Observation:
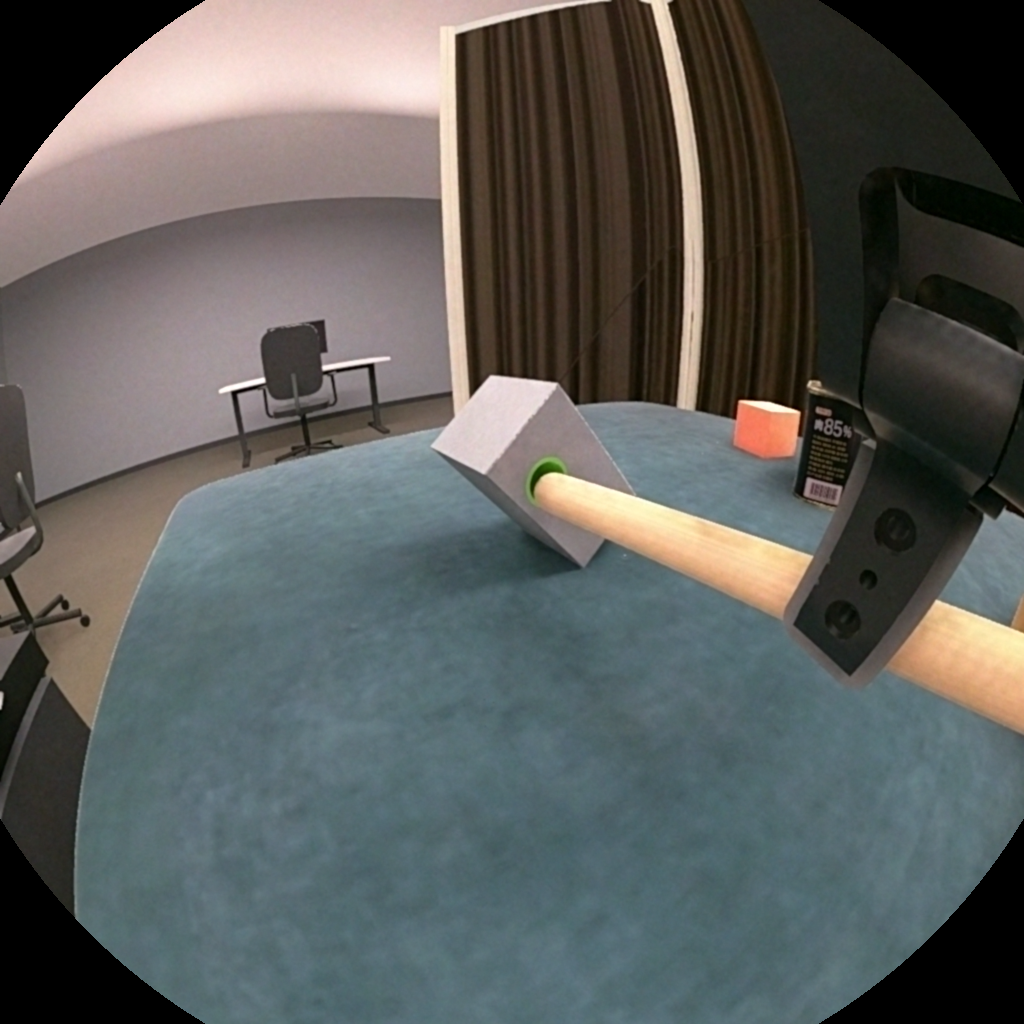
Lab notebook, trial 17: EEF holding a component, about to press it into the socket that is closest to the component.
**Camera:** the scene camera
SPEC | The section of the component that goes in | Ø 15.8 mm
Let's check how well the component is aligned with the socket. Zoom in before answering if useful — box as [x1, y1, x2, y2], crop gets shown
[500, 410, 680, 590]
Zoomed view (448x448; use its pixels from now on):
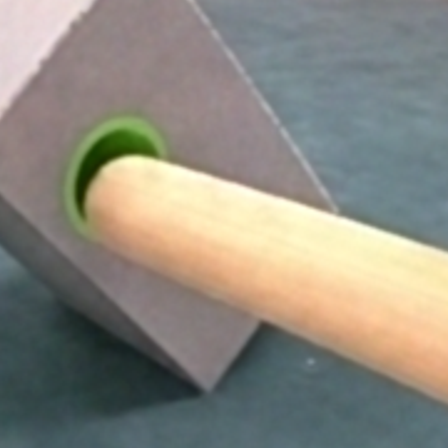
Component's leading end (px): (119, 200)
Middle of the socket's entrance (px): (118, 181)
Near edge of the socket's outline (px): (80, 163)
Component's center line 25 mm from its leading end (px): (209, 232)
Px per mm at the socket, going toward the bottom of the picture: 5.9
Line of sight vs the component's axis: 33 deg
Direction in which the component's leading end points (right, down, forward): [-0.43, -0.22, 0.87]
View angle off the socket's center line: 42 deg
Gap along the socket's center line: 6.8 mm
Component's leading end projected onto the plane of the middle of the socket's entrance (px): (94, 188)
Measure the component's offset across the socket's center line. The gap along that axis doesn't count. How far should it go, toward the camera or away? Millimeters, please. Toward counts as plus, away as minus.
-4.3 mm
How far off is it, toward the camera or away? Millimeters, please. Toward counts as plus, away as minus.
+4.3 mm
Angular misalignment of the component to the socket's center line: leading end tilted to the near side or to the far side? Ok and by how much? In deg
10 deg to the far side
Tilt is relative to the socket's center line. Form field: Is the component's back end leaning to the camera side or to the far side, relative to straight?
The back end leans 10° to the camera side.
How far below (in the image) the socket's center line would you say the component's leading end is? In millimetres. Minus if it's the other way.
2.8
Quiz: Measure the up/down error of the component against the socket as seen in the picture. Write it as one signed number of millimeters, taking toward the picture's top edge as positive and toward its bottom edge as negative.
-2.8 mm
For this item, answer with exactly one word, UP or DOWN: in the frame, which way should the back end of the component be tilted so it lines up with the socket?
DOWN
